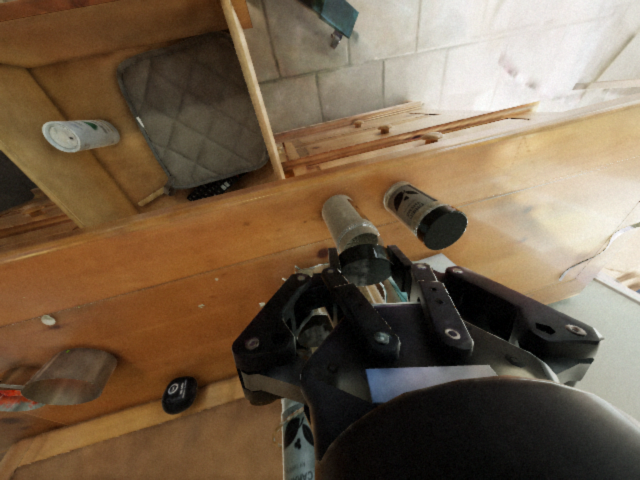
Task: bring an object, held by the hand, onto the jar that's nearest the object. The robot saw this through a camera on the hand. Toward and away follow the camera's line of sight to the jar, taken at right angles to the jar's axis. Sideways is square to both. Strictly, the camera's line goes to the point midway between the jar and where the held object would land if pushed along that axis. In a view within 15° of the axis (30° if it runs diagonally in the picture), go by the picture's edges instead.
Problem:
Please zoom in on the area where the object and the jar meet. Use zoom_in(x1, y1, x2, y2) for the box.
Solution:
zoom_in(290, 200, 420, 330)
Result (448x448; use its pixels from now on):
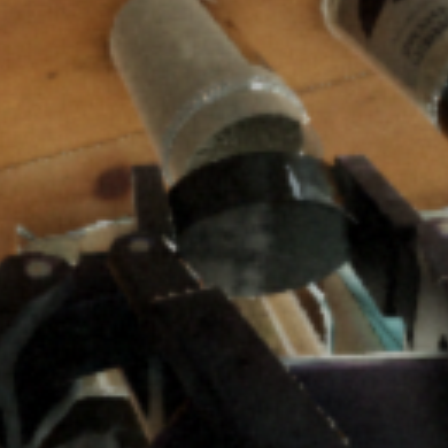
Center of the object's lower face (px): x=252, y=207
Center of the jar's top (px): x=252, y=173
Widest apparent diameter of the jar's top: 151 px
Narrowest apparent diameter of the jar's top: 109 px
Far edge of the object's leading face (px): x=282, y=247
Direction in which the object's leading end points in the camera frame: [-0.02, -0.78, 0.63]
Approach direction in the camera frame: [-0.20, -0.55, 0.81]
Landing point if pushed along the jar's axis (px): x=222, y=157
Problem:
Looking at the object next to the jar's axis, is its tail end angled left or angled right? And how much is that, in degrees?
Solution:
Left, 17°
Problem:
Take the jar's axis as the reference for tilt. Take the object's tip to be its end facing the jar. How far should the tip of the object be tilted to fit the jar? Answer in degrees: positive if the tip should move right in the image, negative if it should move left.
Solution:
-17°
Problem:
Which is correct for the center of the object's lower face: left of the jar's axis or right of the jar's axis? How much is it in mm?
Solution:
Left, 4.5 mm
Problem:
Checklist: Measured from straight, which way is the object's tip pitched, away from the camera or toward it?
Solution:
The tip is pitched 10° toward the camera.
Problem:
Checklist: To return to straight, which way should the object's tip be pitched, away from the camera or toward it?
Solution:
The tip should be pitched 10° away from the camera.
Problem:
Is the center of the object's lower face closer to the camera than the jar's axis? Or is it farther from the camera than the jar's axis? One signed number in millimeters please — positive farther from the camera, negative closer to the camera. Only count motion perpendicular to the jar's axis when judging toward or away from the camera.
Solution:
-10.6
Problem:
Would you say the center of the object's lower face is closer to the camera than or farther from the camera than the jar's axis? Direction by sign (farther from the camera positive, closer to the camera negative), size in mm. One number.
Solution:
-10.6
